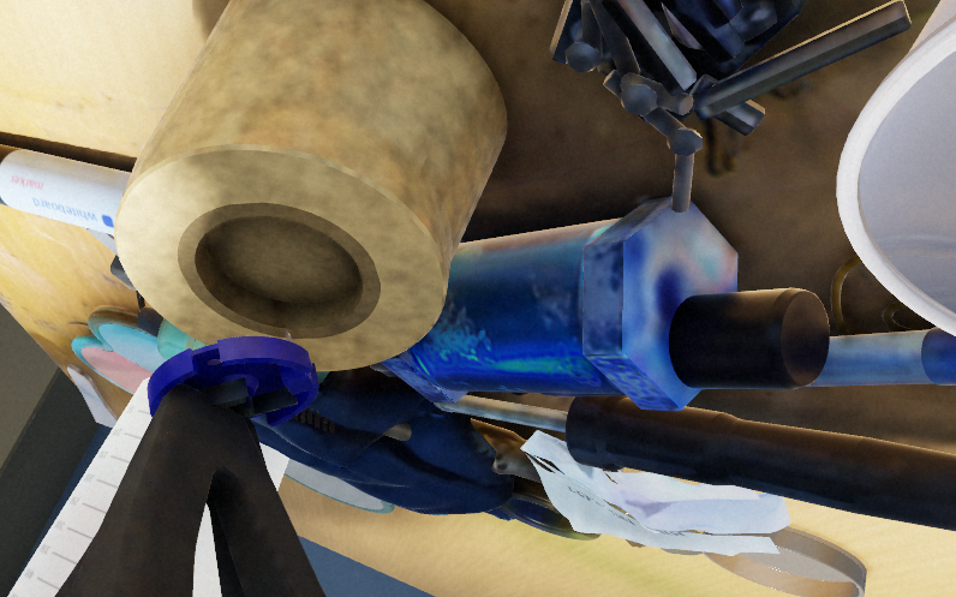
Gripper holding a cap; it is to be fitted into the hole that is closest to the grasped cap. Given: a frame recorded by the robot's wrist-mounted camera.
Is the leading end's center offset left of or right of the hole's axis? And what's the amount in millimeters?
5.0 mm left
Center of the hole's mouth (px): [278, 277]
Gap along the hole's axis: 17.5 mm
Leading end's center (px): [227, 353]
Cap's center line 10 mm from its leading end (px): [237, 407]
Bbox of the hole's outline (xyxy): [194, 216, 363, 329]
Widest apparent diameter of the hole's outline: 172 px
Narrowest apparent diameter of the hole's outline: 107 px
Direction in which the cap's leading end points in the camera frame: [-0.21, -0.88, 0.43]
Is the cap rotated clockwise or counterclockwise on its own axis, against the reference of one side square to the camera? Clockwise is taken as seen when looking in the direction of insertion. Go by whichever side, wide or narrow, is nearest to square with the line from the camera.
Counterclockwise
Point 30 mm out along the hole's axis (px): [241, 423]
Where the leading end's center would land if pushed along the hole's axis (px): [249, 272]
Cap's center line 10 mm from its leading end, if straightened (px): [213, 405]
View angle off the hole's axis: 52 degrees
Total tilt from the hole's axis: 22 degrees
